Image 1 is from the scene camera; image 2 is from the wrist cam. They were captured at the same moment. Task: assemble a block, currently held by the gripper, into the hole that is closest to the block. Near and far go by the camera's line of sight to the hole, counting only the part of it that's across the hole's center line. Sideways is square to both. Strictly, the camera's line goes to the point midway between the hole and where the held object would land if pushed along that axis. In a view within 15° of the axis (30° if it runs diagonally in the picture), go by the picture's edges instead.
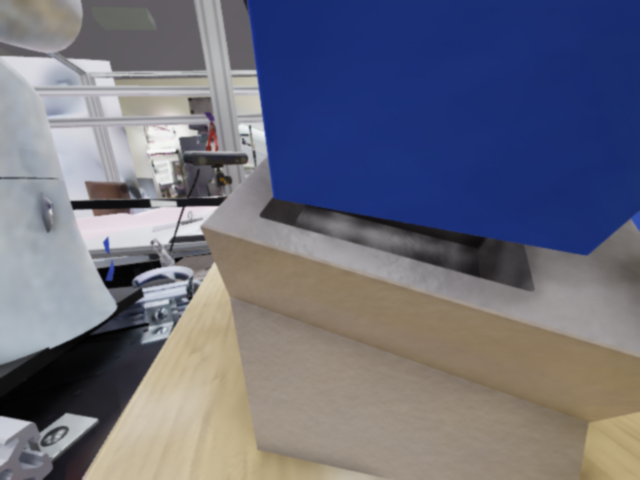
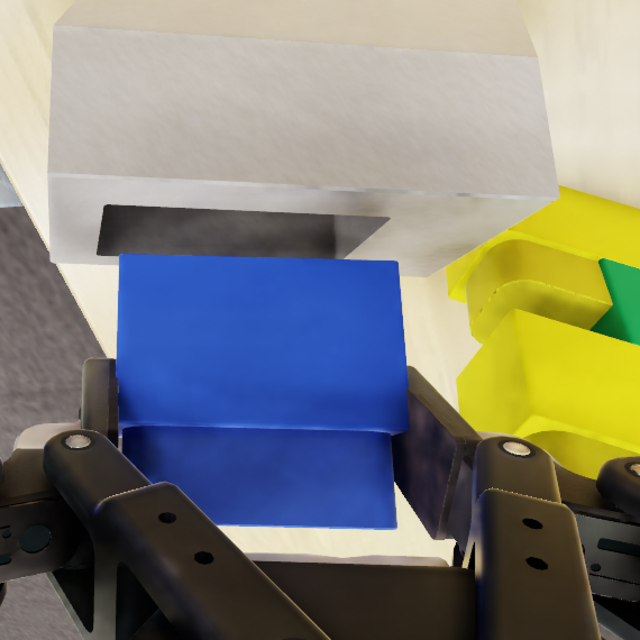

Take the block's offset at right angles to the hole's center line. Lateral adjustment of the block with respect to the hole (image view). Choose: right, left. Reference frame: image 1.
Left
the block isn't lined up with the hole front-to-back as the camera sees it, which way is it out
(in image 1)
forward, toward the camera
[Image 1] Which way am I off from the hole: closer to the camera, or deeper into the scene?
Closer to the camera.
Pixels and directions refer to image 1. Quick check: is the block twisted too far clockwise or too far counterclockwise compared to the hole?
counterclockwise
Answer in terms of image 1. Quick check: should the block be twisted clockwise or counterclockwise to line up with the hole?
clockwise
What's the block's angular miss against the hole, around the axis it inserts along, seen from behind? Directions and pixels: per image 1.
5 degrees counterclockwise
